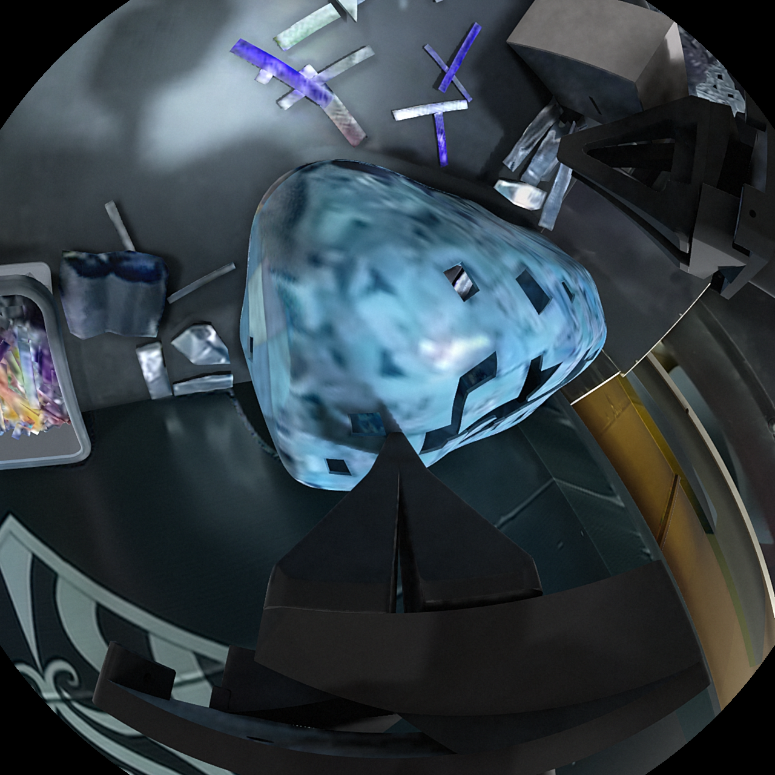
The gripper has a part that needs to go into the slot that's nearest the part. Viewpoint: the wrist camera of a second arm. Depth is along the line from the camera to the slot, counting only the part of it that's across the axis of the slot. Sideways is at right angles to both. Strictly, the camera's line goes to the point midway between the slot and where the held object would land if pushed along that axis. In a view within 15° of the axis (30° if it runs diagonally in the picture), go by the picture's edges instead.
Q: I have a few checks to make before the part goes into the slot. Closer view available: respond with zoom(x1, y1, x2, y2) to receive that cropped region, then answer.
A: zoom(460, 50, 650, 240)
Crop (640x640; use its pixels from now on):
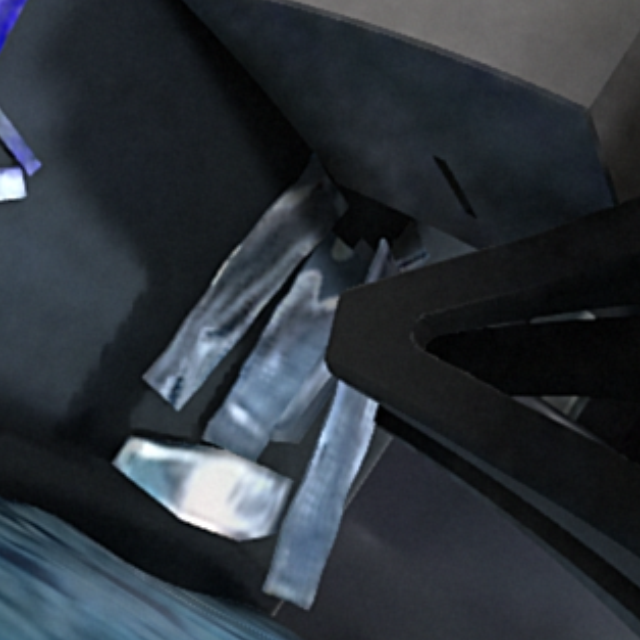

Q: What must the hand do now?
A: Swing the part's tail end 13.6° left and 9.3° away from the camera, pivoting on its leading end. Move the part 0.6 mm right and 2.3 mm toward the camera. Then push it straight in.
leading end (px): (399, 264)
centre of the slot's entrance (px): (456, 188)
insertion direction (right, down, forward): [0.42, -0.62, -0.66]
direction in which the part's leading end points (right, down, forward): [0.27, -0.82, -0.51]
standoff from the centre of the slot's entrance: 17.7 mm
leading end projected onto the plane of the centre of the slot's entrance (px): (450, 189)
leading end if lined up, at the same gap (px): (404, 264)
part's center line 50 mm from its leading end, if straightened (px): (243, 494)
